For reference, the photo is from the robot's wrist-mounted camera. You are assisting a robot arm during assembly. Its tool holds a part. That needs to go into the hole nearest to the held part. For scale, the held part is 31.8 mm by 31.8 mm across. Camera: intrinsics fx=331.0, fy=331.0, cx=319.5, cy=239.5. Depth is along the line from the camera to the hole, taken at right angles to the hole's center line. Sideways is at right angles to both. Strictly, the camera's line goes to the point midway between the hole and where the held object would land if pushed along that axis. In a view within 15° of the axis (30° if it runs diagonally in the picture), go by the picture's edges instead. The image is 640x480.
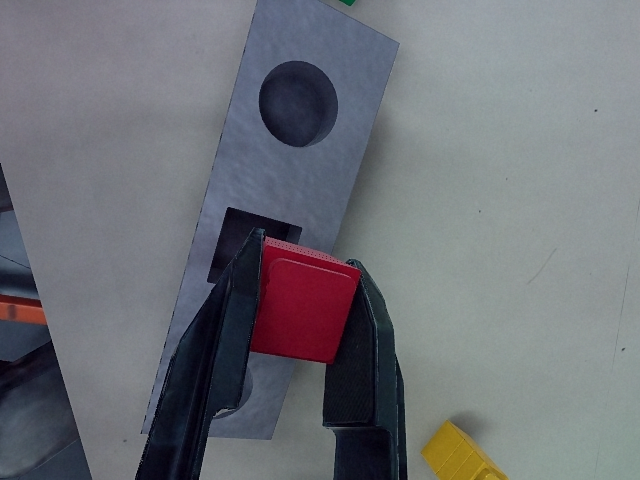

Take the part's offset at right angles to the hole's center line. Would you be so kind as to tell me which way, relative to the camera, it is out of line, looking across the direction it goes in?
Away from the camera

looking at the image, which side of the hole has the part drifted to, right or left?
right

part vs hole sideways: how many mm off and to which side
4 mm, right

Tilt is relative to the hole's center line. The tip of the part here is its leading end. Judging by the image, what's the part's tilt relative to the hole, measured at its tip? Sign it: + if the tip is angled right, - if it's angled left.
-3.1°

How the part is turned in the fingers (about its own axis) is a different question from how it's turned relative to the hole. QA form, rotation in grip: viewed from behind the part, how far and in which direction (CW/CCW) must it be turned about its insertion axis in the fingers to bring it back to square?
2.3° CW

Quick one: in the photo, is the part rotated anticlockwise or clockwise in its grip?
It's rotated anticlockwise in its grip.

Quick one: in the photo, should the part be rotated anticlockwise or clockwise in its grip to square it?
It should be rotated clockwise in its grip.

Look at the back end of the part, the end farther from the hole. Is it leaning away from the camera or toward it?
Toward it

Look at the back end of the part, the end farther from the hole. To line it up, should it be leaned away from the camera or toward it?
Away

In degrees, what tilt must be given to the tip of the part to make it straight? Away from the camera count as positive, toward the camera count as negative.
-4.6°
